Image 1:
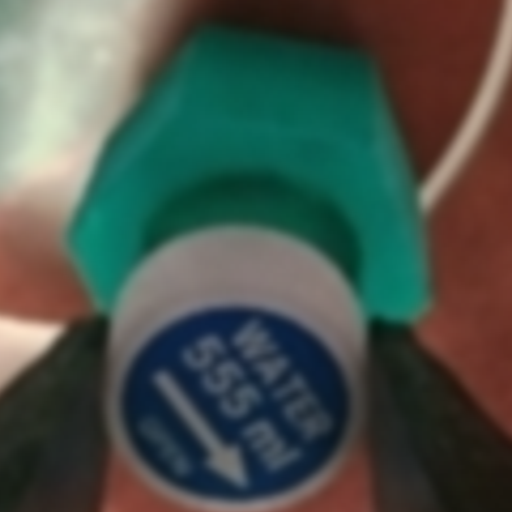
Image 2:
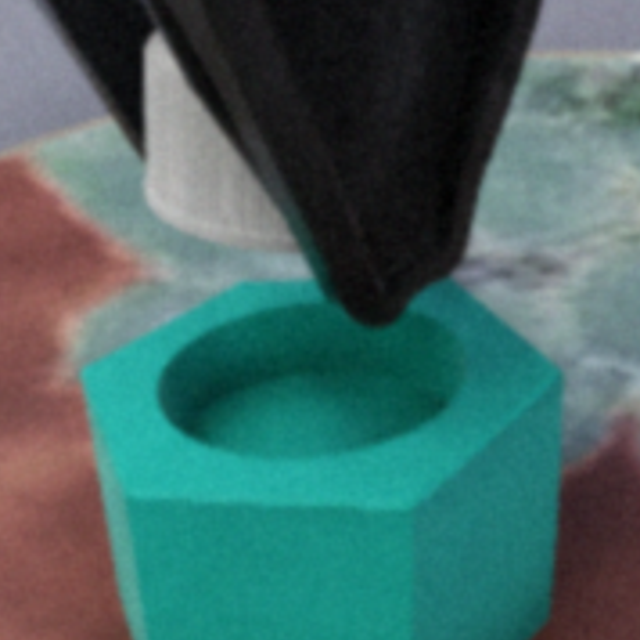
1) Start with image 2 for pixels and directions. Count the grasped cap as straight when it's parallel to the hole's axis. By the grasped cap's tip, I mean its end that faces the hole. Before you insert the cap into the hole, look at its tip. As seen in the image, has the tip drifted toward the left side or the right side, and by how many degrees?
The left side, 7 degrees
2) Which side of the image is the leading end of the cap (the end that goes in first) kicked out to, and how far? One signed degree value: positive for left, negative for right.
7°
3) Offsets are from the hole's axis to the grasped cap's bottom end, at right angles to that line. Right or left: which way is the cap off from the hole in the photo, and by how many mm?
Right, 1.4 mm
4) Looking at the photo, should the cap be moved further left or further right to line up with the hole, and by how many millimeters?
Further left, 1.4 mm
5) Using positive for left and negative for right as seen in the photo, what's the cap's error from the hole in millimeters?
-1.4 mm
